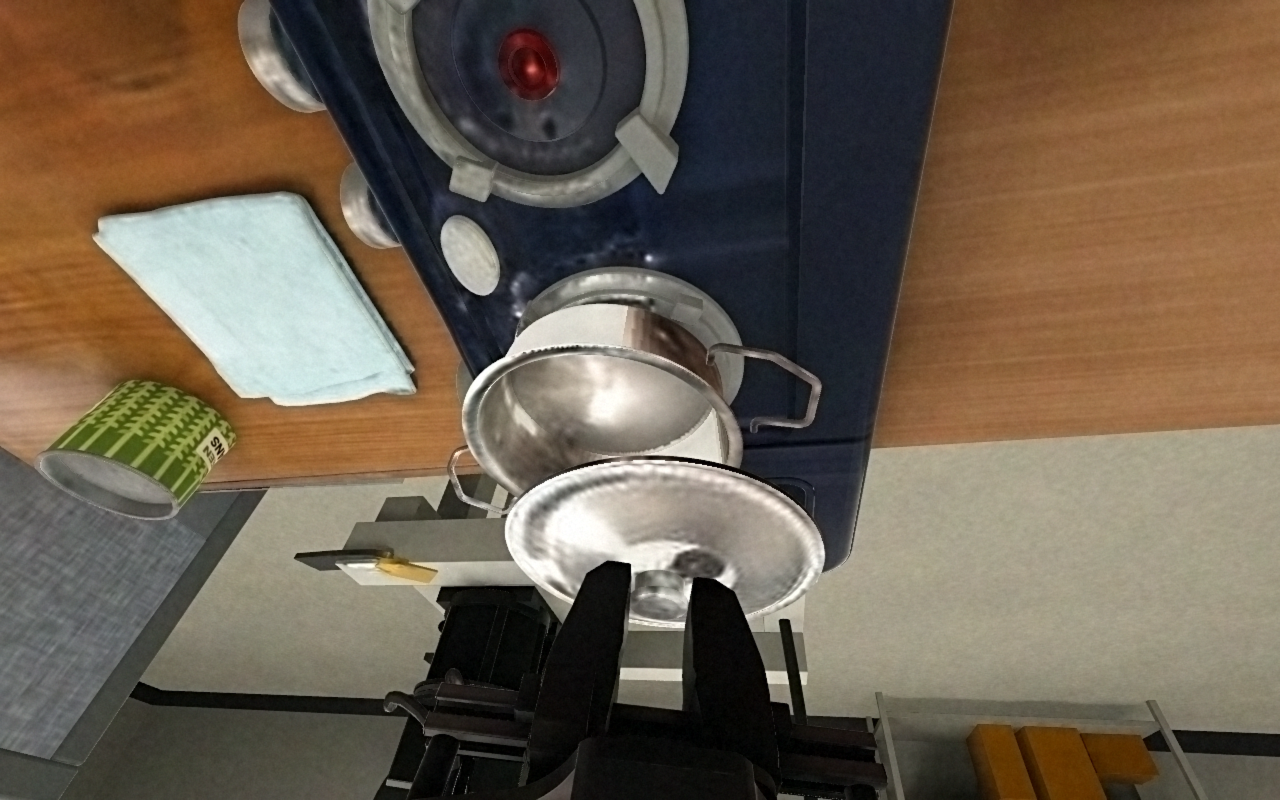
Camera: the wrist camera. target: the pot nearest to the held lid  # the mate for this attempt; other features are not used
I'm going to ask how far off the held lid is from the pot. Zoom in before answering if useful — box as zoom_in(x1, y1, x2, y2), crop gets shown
zoom_in(250, 10, 1040, 800)
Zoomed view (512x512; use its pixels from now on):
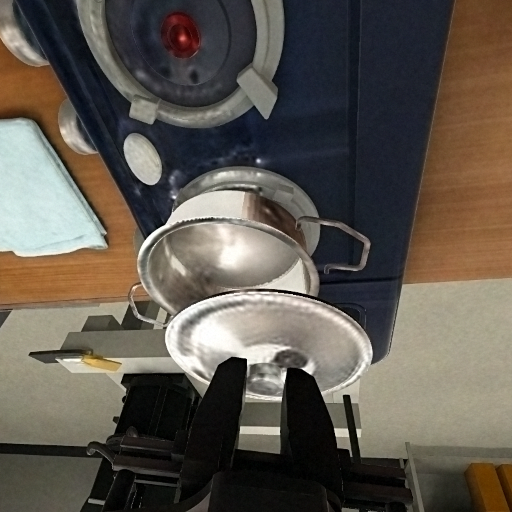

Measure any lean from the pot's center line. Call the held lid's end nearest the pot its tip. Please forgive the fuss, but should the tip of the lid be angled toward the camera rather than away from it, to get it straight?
Yes

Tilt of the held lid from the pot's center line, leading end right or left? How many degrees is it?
right, 1°

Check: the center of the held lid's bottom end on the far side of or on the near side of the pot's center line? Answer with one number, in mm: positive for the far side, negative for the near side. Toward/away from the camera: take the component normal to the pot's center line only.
8.6

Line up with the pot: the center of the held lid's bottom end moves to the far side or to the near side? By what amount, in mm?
near side, 8.6 mm

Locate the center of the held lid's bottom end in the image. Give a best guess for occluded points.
x=267, y=353

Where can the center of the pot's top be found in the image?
x=226, y=287

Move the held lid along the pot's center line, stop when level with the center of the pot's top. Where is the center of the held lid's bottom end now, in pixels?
x=270, y=302

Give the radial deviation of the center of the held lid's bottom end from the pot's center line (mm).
24.9 mm
